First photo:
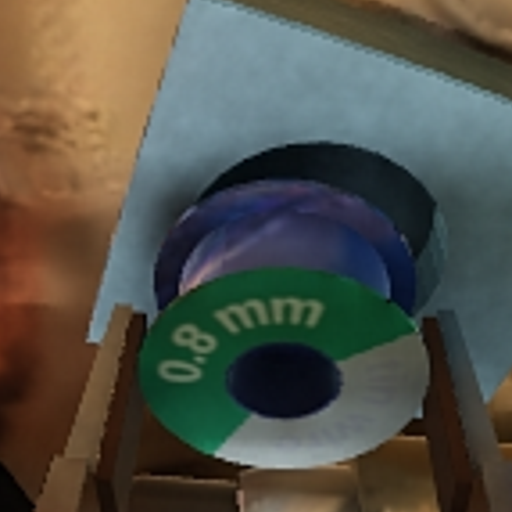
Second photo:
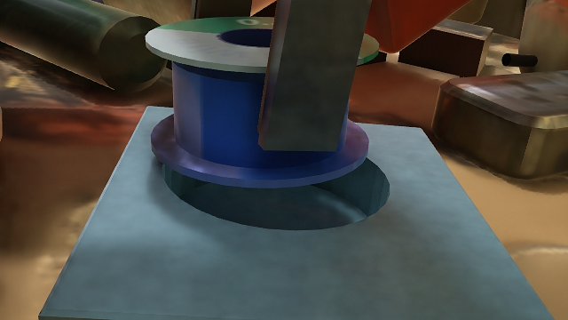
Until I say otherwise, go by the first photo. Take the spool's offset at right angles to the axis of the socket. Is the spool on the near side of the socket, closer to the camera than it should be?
No

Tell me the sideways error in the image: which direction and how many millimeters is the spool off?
Left, 6.7 mm

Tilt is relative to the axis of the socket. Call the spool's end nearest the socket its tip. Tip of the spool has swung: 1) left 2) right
2

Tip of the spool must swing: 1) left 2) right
1

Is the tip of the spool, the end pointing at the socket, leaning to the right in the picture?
Yes

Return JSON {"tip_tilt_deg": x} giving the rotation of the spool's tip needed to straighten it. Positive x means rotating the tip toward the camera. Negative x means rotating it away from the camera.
{"tip_tilt_deg": -3}
